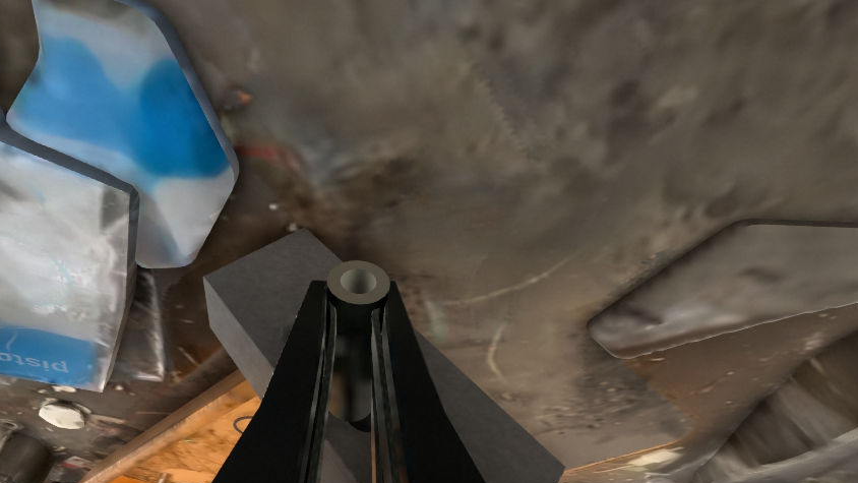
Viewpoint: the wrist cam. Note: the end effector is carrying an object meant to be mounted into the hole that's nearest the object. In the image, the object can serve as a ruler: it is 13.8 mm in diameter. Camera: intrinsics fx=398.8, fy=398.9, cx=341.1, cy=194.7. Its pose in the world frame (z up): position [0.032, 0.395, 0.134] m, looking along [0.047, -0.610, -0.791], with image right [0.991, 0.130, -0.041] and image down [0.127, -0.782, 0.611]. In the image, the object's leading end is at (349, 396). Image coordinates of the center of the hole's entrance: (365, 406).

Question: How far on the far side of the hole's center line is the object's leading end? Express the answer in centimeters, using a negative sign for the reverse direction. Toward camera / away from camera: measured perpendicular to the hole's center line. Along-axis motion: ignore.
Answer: -0.61

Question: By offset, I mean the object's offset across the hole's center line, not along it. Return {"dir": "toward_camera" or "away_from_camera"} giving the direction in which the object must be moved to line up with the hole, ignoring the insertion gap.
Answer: {"dir": "away_from_camera"}

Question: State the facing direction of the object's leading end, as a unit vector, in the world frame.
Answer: [0.10, -0.99, 0.13]

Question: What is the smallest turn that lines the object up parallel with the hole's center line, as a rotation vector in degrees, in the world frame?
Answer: [7, 0, -5]

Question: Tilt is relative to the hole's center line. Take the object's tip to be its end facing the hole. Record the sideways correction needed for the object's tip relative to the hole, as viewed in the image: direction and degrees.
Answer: Left, 7°

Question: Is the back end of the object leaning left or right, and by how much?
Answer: Left, 7°

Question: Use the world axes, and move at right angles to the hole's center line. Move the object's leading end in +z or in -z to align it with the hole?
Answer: -z

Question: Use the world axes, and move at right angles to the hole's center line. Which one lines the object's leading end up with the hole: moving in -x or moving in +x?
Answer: +x

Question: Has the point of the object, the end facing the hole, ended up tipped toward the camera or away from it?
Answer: Toward the camera

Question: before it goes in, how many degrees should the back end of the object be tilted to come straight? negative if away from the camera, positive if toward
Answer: +6°

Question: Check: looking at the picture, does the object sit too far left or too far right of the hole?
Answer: Too far left

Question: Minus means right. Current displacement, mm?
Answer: 5.2 mm

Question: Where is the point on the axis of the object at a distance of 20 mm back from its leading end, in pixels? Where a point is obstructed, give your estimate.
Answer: (353, 347)

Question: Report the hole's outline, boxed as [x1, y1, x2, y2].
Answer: [342, 383, 389, 432]

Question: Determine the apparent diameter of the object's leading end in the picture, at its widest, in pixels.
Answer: 51

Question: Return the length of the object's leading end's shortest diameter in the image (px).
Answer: 47

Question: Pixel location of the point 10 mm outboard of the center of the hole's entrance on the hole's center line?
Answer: (371, 390)

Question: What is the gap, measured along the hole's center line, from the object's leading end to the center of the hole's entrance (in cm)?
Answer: 1.44

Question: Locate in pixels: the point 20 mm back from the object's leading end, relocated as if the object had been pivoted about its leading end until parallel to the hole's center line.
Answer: (360, 357)

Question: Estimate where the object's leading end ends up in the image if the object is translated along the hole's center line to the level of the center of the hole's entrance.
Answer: (343, 419)

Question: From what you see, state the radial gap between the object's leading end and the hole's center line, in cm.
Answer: 0.80
